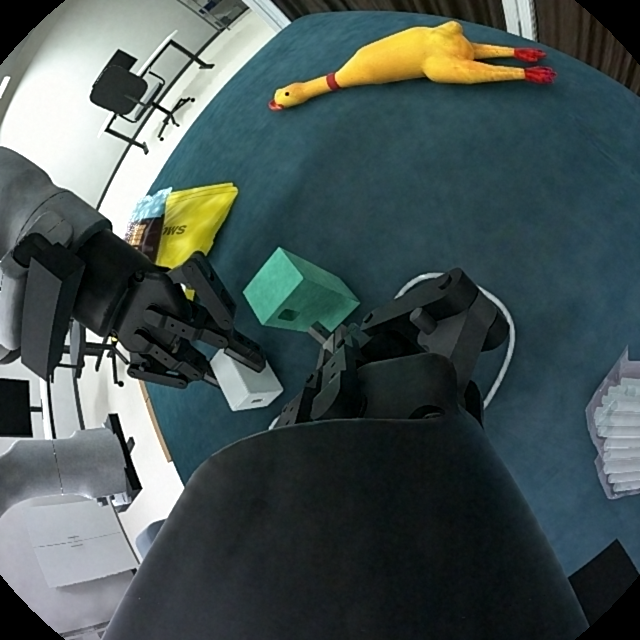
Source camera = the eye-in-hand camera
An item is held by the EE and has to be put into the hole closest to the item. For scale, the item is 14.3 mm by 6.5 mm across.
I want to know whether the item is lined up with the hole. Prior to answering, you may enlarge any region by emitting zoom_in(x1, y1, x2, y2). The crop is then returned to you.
zoom_in(250, 270, 350, 370)
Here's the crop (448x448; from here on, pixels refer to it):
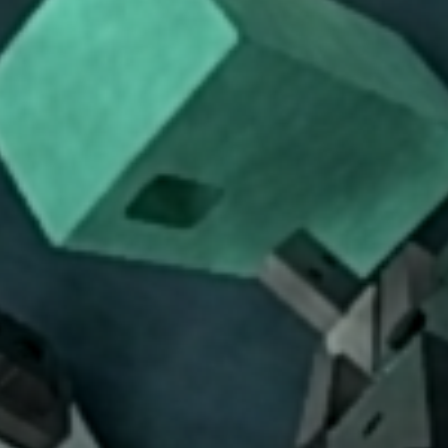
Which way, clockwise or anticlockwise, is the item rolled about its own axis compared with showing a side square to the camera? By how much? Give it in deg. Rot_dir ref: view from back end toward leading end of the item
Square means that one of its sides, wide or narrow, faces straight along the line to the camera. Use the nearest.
anticlockwise, 25.3°
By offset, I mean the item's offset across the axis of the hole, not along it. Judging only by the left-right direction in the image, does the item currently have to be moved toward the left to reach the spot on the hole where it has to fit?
Yes
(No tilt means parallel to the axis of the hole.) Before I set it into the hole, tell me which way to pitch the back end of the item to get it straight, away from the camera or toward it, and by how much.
Toward the camera by 21.9°
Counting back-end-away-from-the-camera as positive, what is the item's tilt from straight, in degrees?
21.9 degrees
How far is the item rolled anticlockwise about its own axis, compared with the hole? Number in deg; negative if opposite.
6.2
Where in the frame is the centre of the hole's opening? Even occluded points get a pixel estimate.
(175, 203)
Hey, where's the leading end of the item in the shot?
(277, 249)
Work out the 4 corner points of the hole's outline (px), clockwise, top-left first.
(156, 171), (230, 189), (191, 231), (116, 216)
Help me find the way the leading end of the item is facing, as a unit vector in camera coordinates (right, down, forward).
[-0.76, -0.65, 0.06]
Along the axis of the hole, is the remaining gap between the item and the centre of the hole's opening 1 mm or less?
no
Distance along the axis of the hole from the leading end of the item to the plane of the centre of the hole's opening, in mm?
14.8 mm
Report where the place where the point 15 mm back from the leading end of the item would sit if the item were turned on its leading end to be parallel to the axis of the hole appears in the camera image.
(341, 337)
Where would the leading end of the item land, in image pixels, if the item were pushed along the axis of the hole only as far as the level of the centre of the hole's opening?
(219, 168)
